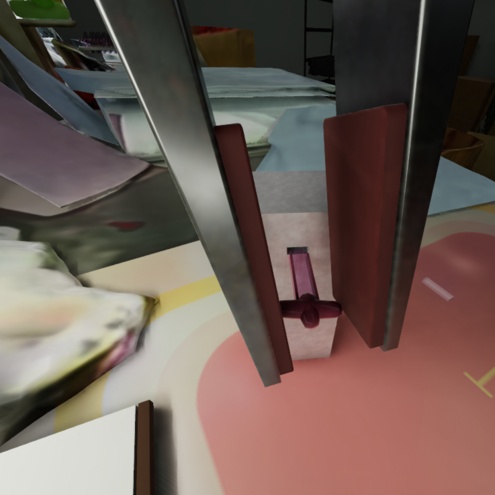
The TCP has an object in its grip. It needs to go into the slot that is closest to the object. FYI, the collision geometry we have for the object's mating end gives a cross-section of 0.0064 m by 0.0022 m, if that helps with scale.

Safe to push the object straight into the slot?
Not yet. Twist the object 7 deg anticlockwise, as seen from its rear end. Then guide it straight in.
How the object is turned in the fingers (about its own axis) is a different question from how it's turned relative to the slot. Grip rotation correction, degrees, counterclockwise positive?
+12°
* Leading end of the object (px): [298, 251]
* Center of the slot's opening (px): [297, 250]
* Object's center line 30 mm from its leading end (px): [311, 322]
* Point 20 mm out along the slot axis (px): [304, 293]
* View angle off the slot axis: 36 deg
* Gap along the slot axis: 0.0008 m
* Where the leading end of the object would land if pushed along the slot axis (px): [297, 250]
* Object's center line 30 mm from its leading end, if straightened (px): [309, 323]
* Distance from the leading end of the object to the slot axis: 0.0001 m
